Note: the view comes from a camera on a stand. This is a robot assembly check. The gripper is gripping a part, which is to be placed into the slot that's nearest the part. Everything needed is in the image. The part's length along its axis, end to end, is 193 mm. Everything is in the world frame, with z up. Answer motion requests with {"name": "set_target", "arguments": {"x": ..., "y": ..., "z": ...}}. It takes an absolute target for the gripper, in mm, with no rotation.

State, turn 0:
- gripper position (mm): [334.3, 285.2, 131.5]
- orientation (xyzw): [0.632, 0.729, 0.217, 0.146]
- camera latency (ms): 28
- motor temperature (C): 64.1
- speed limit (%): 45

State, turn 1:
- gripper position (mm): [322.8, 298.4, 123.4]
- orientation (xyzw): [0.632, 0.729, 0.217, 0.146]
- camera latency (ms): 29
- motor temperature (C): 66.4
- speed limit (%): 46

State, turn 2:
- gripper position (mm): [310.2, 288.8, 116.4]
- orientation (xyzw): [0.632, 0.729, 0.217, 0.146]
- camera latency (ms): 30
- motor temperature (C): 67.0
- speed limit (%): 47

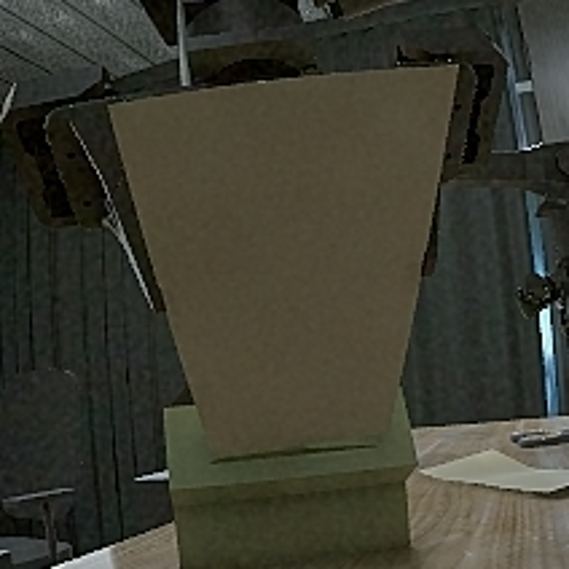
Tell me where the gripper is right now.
[310.2, 288.8, 116.4]

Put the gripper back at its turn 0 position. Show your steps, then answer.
Now at [310.2, 288.8, 116.4]
Move by [24.1, -3.6, 15.1]
x: 310.2 + 24.1 = 334.3
y: 288.8 - 3.6 = 285.2
z: 116.4 + 15.1 = 131.5
=> {"name": "set_target", "arguments": {"x": 334.3, "y": 285.2, "z": 131.5}}

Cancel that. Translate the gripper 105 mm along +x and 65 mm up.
{"name": "set_target", "arguments": {"x": 415.2, "y": 288.8, "z": 181.4}}

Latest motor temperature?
67.0 C
